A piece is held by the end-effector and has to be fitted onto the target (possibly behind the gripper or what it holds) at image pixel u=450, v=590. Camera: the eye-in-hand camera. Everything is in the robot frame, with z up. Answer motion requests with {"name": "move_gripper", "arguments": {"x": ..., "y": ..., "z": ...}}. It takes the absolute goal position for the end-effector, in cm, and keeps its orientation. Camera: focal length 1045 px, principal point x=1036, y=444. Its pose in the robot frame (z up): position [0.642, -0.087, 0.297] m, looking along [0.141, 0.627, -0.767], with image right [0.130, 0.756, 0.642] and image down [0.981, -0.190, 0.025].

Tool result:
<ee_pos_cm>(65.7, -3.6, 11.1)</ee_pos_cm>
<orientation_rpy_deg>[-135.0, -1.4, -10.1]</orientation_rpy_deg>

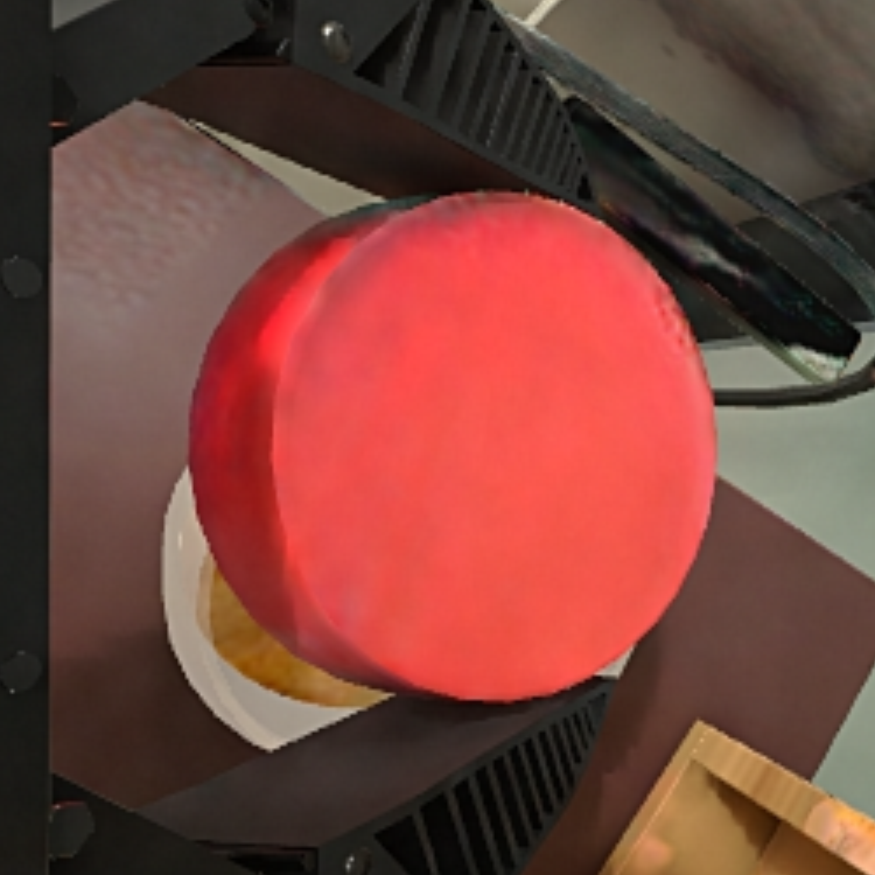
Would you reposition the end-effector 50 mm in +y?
{"name": "move_gripper", "arguments": {"x": 65.7, "y": 1.4, "z": 11.1}}
